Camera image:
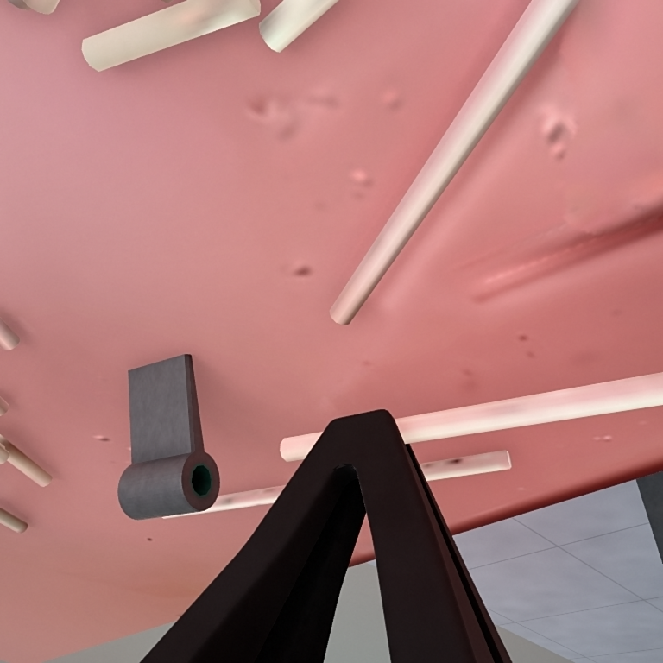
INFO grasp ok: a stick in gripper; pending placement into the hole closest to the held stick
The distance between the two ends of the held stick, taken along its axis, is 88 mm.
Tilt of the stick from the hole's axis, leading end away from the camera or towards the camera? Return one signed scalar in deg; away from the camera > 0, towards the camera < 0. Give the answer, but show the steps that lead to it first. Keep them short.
If it were straight, the stick would be seen about 59° from end-on
It's seen about 57° from end-on
Its back end leans 59 - 57 = 2° towards the camera, so its leading end points away from the camera
Final answer: 2
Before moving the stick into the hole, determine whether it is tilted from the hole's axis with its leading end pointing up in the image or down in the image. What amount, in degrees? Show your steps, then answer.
Leading end at (285, 450)
50 mm back along its center line: (494, 415)
If it were straight, that would be at (495, 411)
The difference has a component of 4.1 px down in the image
At about 5.08 px/mm, that's 4.1 / 5.08 = 0.8 mm
Its back end leans asin(0.8 / 50) = 1° that way, so its leading end points up in the image
Final answer: 1° up
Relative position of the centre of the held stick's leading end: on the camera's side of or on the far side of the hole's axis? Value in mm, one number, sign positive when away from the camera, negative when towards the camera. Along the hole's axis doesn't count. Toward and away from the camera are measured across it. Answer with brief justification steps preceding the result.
Leading end at (285, 450), hole at (201, 480)
Gap along the axis ≈ 24.3 mm
Pushed straight in, it lands at (205, 464)
Its miss has a component of 5.7 px away from the camera
Scale that way ≈ 2.57 px/mm
Offset = 5.7 / 2.57 = 2.2 mm
Final answer: 2.2
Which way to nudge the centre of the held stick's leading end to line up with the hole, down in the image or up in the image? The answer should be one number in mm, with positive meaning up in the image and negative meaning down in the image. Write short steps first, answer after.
Leading end at (285, 450), hole at (201, 480)
Gap along the axis ≈ 24.3 mm
Pushed straight in, it lands at (205, 464)
Its miss has a component of 14.7 px up in the image
Scale that way ≈ 4.01 px/mm
Offset = 14.7 / 4.01 = 3.7 mm
Final answer: -3.7
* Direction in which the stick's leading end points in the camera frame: [-0.87, 0.23, 0.43]
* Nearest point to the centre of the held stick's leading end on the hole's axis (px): (283, 466)
